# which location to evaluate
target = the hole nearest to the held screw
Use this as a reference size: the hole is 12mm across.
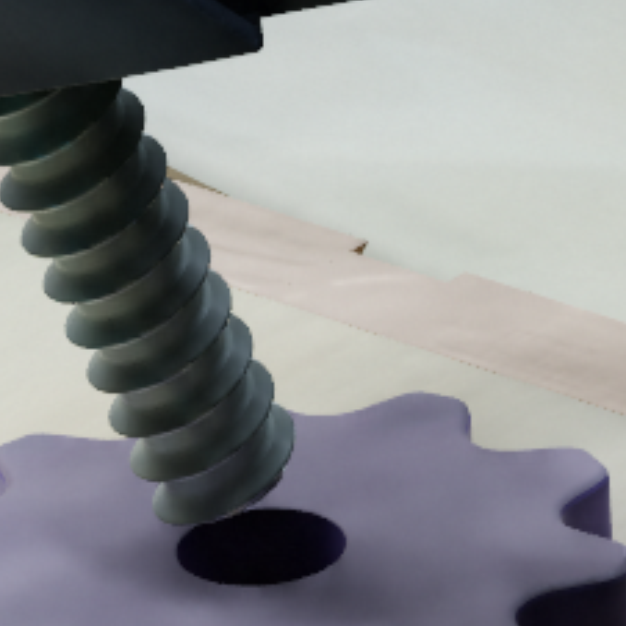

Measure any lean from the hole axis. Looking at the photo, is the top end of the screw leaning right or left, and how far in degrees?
Left, 18°

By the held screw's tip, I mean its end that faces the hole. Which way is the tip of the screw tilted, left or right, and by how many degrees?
Right, 18 degrees

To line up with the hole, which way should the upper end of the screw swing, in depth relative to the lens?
Away from the lens

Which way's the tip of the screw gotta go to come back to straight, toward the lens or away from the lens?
Toward

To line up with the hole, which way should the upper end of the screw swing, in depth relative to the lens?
Away from the lens

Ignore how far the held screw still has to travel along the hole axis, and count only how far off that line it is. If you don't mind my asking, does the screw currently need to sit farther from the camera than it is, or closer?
closer

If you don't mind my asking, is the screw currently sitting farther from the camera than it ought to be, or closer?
farther

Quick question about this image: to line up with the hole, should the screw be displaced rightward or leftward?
It should be displaced rightward.
